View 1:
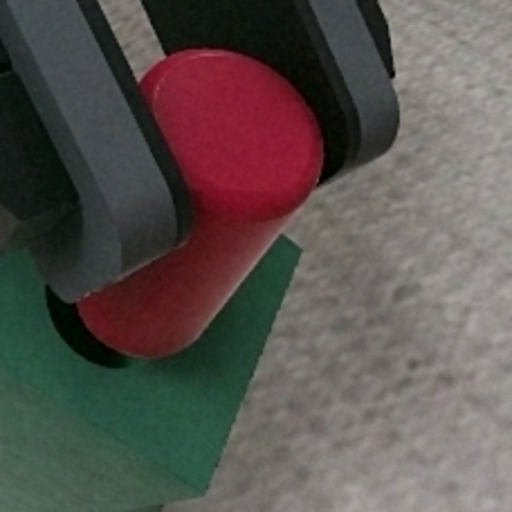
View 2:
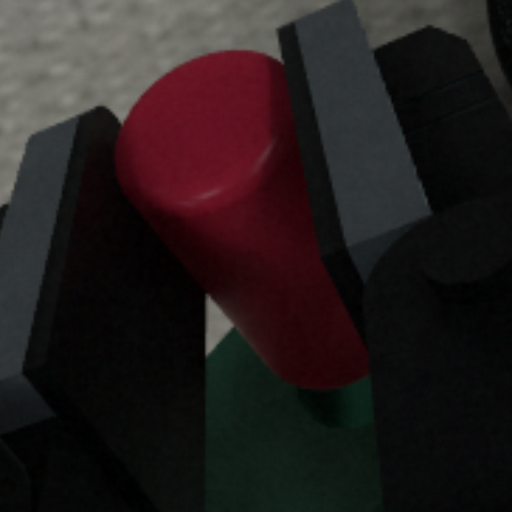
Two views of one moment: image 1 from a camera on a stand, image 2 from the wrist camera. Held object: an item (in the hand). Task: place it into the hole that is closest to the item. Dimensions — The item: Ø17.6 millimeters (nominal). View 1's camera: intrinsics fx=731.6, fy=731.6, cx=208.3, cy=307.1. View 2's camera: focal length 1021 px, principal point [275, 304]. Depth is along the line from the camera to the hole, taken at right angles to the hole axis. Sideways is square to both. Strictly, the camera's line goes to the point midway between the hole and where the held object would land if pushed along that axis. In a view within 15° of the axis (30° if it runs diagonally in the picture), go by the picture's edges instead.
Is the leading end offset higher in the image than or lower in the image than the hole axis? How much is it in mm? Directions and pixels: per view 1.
Lower, 2 mm
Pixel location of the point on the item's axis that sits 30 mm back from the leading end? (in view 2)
[222, 154]
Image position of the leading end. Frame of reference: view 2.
[336, 323]
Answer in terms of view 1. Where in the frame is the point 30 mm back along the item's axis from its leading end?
[217, 154]
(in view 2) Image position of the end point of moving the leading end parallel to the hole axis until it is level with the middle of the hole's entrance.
[359, 349]
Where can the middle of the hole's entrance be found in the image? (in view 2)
[366, 356]
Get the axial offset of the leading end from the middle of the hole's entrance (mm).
5 mm
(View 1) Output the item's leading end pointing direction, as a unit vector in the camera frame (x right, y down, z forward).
[-0.31, 0.41, 0.86]
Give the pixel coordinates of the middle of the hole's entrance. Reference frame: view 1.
[113, 299]
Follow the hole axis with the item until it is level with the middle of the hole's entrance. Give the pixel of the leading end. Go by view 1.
[123, 308]
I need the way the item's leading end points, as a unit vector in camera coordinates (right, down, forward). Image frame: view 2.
[0.38, 0.51, 0.78]
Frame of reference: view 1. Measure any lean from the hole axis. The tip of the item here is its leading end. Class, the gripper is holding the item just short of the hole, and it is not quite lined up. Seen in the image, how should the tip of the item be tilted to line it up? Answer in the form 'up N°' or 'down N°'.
up 13°
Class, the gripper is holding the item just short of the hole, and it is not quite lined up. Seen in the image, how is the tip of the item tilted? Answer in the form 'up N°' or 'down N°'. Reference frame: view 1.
down 13°
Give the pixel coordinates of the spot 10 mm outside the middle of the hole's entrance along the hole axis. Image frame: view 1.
[149, 273]
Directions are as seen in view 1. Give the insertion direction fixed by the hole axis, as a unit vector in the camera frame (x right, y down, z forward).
[-0.53, 0.30, 0.79]
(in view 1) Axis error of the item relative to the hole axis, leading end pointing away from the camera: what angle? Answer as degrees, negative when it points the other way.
7
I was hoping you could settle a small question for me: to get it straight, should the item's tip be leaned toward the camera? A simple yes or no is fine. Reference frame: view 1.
Yes
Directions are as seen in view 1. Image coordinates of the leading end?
[141, 295]
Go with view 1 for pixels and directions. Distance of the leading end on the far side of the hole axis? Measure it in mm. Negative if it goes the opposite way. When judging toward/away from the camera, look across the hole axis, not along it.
0
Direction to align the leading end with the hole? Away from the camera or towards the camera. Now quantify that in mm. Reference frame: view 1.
0 mm
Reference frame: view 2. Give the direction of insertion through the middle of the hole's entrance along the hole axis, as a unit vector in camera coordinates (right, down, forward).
[0.55, 0.59, 0.60]
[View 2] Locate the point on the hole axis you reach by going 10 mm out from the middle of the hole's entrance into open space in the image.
[320, 304]
